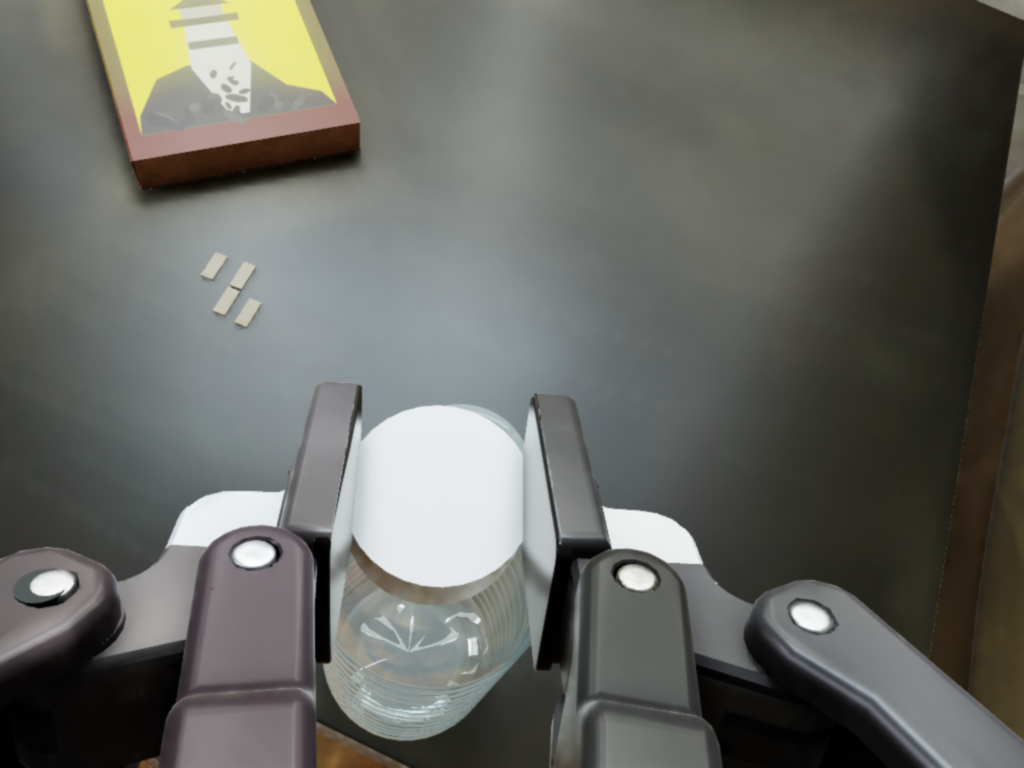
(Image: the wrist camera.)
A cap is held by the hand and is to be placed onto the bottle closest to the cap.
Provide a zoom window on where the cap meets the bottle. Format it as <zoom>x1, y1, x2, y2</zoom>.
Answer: <zoom>260, 310, 700, 750</zoom>
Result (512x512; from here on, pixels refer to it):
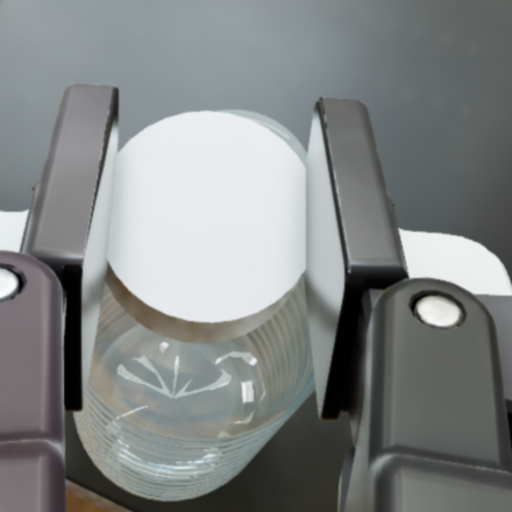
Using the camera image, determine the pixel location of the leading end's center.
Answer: [202, 239]
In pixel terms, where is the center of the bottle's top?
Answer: [236, 181]
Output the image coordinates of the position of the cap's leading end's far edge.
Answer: [226, 148]
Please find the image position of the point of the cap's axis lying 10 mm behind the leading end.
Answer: [208, 216]
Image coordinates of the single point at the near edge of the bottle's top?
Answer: [217, 257]
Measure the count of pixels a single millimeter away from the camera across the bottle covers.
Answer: 5.9
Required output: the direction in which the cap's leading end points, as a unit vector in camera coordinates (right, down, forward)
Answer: [-0.15, 0.45, 0.88]
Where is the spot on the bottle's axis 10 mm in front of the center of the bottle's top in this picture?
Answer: [243, 155]
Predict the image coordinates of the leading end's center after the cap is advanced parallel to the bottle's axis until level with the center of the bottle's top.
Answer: [198, 256]
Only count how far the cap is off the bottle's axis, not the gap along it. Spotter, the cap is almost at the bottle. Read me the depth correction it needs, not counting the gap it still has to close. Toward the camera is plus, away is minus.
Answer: -13 mm
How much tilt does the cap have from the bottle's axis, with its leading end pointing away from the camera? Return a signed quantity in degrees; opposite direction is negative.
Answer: 1
